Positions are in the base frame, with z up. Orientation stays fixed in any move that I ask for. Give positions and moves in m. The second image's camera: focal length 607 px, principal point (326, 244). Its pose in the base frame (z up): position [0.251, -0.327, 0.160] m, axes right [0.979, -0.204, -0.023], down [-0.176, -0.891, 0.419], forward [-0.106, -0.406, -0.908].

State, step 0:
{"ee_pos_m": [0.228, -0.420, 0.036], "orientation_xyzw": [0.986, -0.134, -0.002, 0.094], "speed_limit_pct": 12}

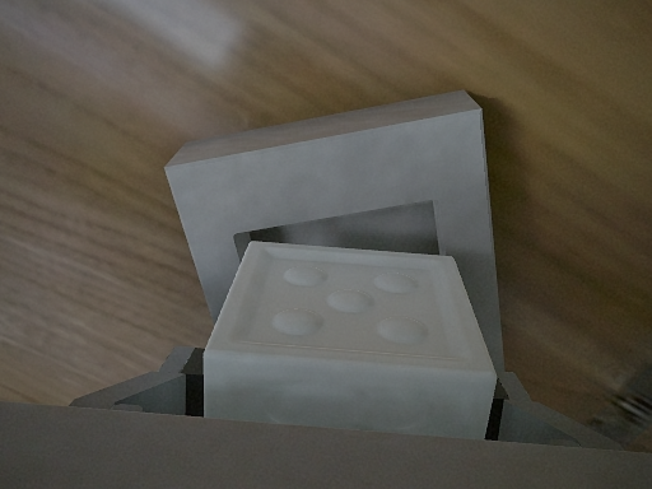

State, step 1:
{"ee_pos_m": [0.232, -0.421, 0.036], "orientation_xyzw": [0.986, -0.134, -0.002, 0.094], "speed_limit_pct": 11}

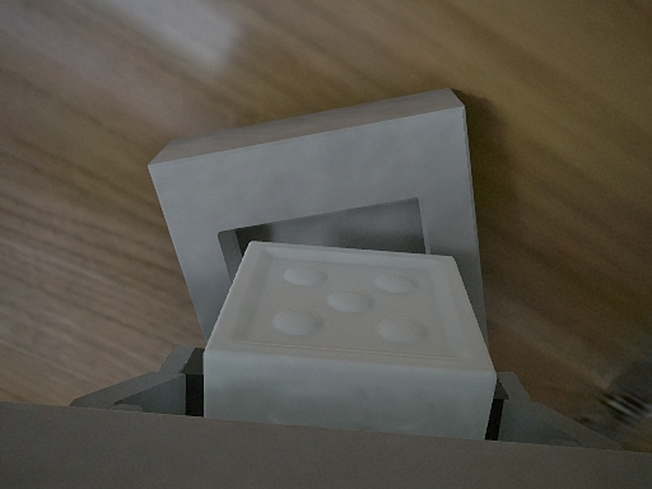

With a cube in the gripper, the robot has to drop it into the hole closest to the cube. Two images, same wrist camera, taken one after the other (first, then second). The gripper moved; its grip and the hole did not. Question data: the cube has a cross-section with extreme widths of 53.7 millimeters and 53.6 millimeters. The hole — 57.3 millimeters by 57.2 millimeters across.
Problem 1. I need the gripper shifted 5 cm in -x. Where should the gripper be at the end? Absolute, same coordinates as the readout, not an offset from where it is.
[0.182, -0.421, 0.036]

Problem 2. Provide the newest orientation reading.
[0.986, -0.134, -0.002, 0.094]
